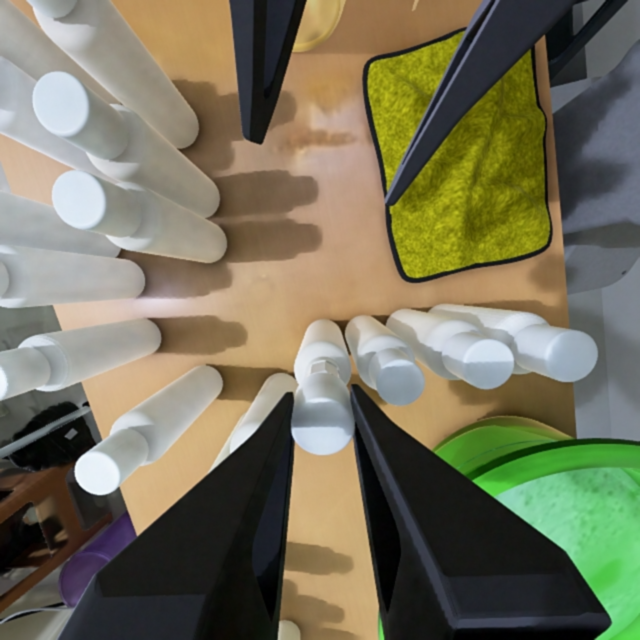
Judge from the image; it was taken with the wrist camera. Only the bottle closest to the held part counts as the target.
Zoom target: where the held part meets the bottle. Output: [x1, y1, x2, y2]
[280, 350, 390, 460]
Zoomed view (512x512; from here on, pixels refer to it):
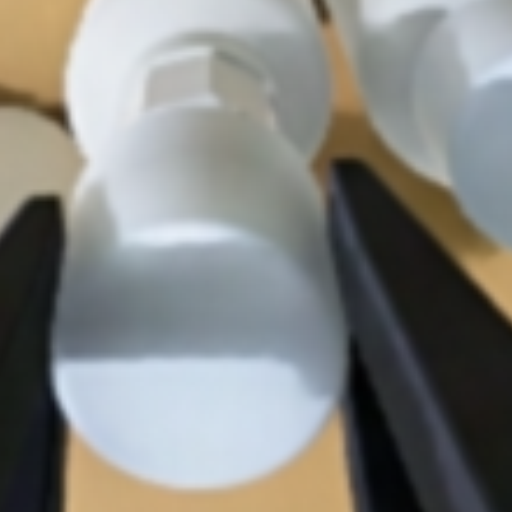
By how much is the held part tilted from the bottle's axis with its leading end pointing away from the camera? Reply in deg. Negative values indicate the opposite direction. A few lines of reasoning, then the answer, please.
If it were straight, the held part would be seen about 25° from end-on
It's seen about 30° from end-on
Its rear end leans 30 - 25 = 5° away from the camera, so its leading end points toward the camera
So: -5
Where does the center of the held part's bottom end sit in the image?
(197, 221)
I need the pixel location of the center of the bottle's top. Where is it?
(198, 180)
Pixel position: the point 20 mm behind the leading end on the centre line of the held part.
(199, 345)
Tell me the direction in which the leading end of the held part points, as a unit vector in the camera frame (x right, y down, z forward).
[0.00, -0.23, 0.97]
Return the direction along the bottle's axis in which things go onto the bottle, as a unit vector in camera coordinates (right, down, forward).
[0.02, -0.15, 0.99]
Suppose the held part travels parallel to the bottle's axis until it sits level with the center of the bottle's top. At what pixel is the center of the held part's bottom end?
(198, 166)
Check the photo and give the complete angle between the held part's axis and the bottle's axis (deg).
5°
